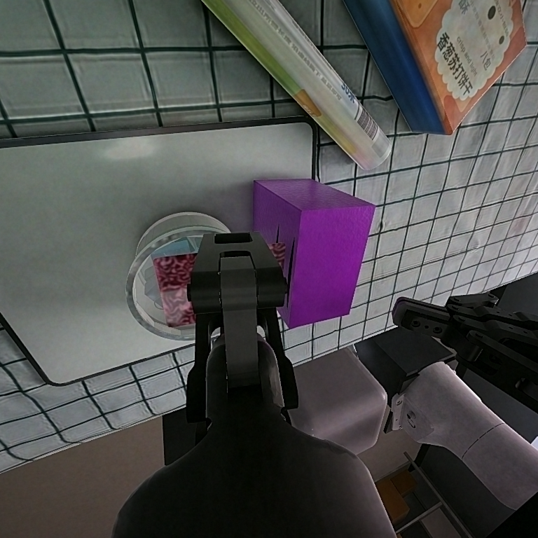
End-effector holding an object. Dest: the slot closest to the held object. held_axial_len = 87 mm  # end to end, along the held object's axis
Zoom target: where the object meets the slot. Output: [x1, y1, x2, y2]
[140, 170, 330, 360]
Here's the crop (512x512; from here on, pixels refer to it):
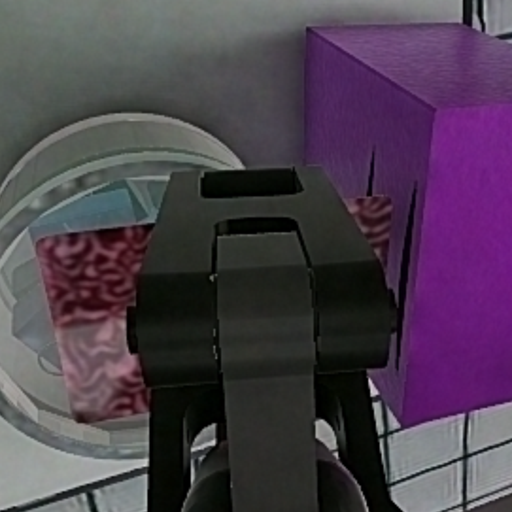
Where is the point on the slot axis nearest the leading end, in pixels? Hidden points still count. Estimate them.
(387, 285)
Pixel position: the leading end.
(386, 285)
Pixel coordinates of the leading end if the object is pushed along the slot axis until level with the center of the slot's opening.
(402, 283)
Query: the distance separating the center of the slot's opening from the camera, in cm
20.3 cm
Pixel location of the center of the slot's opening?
(403, 282)
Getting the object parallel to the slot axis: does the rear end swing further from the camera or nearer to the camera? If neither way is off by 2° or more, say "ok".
Nearer
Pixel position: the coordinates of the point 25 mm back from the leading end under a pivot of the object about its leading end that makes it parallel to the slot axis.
(301, 299)
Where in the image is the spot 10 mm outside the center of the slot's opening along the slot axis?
(370, 288)
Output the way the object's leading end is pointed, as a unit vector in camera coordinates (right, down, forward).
[0.95, -0.13, 0.27]
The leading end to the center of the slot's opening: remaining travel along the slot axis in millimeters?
5 mm
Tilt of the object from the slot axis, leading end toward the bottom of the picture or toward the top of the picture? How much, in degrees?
1° down
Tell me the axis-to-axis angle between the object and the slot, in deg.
4
